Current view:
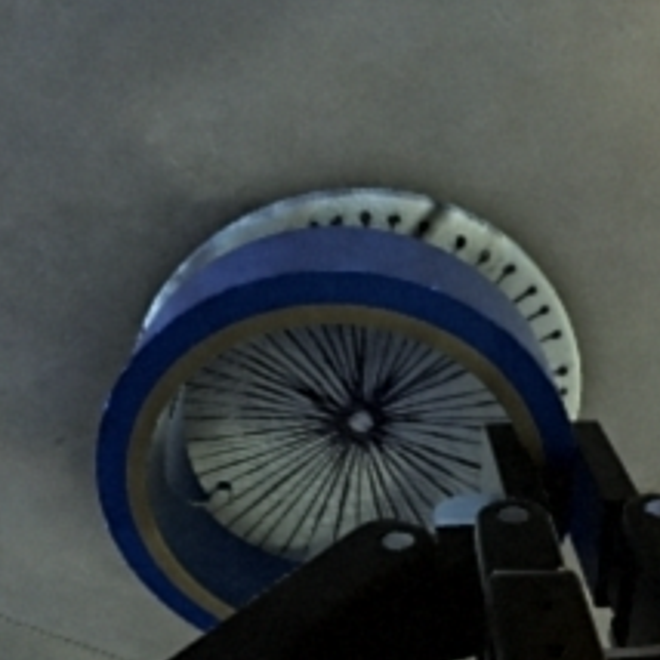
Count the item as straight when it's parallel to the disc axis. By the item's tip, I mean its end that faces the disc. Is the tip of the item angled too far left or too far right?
Too far right
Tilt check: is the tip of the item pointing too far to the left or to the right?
right
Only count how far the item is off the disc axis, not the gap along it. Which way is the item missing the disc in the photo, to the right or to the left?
It's missing it to the left.
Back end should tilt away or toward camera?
away
